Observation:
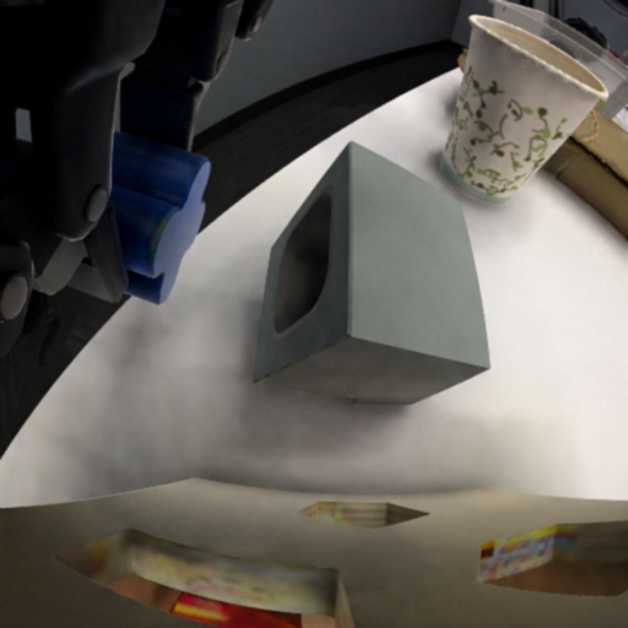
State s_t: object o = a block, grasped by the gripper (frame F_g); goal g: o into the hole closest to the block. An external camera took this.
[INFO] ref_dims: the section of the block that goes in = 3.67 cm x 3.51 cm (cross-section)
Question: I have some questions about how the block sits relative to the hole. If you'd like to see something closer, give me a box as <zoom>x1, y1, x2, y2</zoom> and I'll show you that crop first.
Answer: <zoom>80, 100, 400, 420</zoom>
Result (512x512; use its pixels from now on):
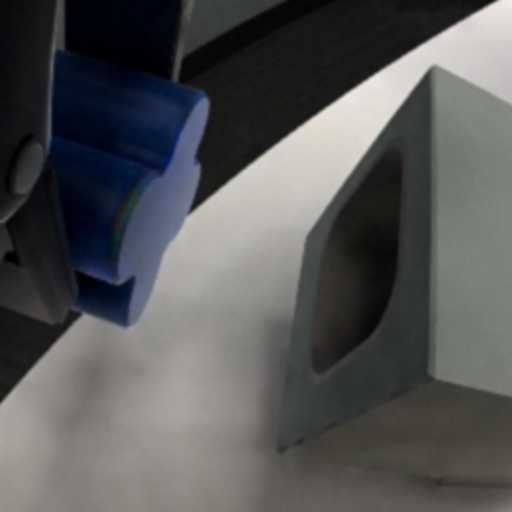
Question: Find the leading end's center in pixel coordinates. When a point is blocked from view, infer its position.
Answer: [165, 213]
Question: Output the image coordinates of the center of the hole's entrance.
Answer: [352, 262]
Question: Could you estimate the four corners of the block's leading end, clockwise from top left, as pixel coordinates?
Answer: [216, 72], [199, 194], [131, 344], [110, 249]
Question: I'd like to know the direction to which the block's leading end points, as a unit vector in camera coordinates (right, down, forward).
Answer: [0.92, 0.32, 0.24]
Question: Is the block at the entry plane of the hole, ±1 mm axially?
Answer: No
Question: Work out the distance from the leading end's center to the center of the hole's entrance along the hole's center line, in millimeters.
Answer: 34.3
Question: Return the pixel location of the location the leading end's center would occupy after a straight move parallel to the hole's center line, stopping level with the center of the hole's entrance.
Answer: [347, 267]
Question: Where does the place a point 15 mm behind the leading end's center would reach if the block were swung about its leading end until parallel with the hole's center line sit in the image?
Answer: [85, 192]
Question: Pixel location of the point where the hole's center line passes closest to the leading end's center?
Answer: [167, 207]
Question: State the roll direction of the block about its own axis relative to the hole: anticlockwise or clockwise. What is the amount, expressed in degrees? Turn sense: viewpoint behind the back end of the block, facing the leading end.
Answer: 1° clockwise
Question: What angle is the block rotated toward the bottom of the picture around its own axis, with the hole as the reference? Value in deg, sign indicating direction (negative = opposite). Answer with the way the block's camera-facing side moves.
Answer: 1
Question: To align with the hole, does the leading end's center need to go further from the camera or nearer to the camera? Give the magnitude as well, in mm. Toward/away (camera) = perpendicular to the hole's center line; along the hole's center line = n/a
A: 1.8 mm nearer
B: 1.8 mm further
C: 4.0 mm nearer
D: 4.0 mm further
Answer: A
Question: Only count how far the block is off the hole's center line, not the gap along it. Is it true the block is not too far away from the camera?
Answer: No
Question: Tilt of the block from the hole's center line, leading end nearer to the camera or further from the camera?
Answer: Nearer
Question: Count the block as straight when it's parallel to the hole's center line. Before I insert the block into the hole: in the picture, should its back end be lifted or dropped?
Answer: Dropped
